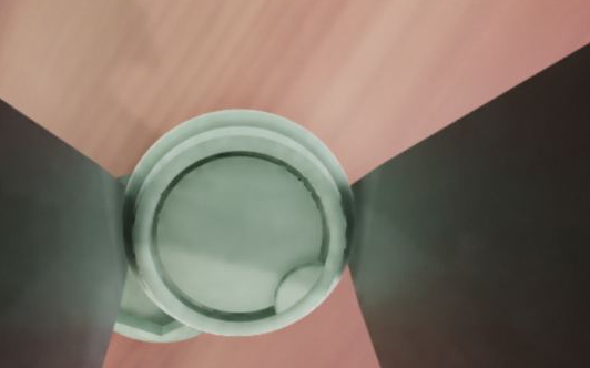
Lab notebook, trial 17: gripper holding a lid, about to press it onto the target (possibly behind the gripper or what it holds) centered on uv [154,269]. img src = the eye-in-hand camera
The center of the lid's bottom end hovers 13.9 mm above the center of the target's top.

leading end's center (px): [238, 224]
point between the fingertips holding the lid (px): [233, 211]
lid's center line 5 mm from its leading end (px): [239, 235]
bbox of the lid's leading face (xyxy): [122, 109, 354, 328]
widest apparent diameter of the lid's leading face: 232 px
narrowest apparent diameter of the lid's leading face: 220 px
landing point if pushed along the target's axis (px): [238, 198]

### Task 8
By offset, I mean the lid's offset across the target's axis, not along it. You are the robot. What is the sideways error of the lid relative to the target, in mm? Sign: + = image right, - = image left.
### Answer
+12.5 mm

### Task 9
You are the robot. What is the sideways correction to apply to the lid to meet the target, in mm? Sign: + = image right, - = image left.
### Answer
-12.5 mm

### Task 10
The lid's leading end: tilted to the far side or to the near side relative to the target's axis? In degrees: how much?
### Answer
far side, 2°

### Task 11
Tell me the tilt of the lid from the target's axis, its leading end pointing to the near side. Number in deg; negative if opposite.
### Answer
-2

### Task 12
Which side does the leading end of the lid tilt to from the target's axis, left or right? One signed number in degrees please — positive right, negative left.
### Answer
-1

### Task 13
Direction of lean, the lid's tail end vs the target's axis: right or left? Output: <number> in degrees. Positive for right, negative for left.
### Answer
1

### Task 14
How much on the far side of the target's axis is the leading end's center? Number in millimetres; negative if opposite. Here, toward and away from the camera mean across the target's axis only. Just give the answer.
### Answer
-16.5

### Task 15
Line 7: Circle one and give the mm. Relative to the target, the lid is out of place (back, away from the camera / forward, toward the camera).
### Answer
Forward, toward the camera, 16.5 mm
